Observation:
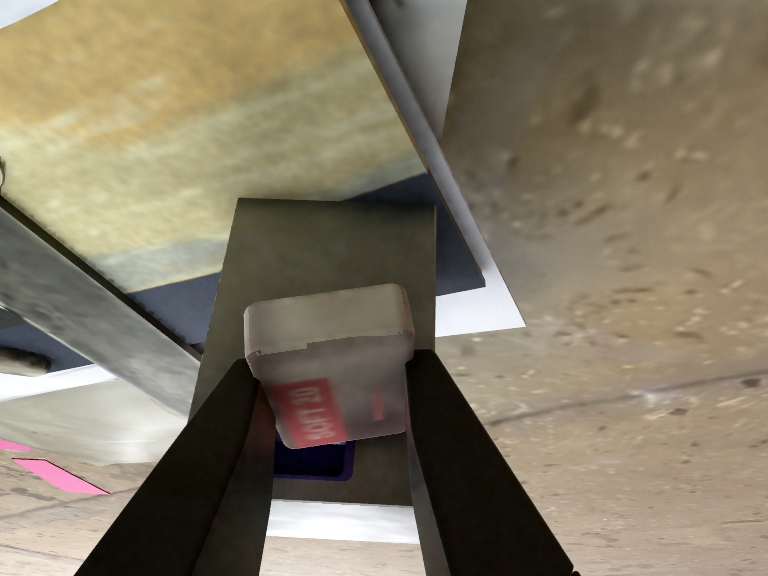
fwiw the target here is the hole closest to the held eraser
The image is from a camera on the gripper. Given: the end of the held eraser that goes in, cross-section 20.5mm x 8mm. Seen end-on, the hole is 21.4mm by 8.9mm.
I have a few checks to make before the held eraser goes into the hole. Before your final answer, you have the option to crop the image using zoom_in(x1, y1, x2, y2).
zoom_in(160, 186, 550, 576)
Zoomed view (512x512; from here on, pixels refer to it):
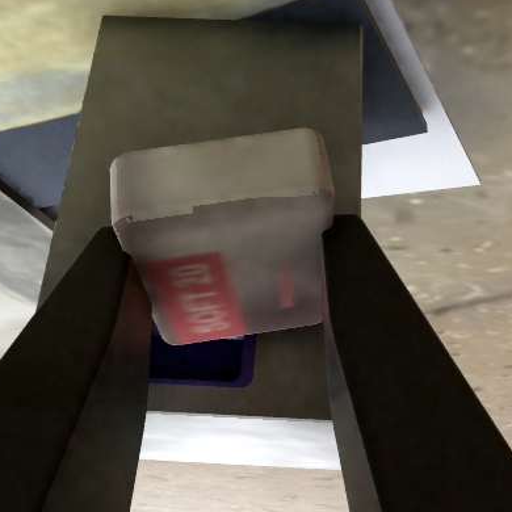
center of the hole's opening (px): [160, 343]
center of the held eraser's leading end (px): [244, 307]
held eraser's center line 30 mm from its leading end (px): [220, 179]
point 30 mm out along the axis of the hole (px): [117, 246]
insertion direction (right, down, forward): [0.01, 0.53, 0.85]
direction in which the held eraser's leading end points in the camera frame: [0.02, 0.57, 0.82]
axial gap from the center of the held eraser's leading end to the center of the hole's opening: 6.9 mm
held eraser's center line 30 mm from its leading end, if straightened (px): [225, 192]
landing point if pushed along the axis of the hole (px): [247, 325]
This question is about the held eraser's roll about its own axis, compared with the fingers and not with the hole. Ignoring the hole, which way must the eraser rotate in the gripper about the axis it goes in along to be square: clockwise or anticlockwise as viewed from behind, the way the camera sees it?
clockwise
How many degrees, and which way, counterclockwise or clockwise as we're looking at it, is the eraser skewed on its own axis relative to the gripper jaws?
6 degrees counterclockwise
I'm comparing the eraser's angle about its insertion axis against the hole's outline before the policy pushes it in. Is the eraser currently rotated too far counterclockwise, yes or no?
Yes.
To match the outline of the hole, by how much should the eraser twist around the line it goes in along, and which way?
Clockwise, 12°.
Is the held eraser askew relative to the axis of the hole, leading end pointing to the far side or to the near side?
near side
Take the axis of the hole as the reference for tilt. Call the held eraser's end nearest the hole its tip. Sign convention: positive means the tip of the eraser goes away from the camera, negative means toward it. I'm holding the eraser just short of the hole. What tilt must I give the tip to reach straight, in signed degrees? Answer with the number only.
3
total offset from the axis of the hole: 11.4 mm
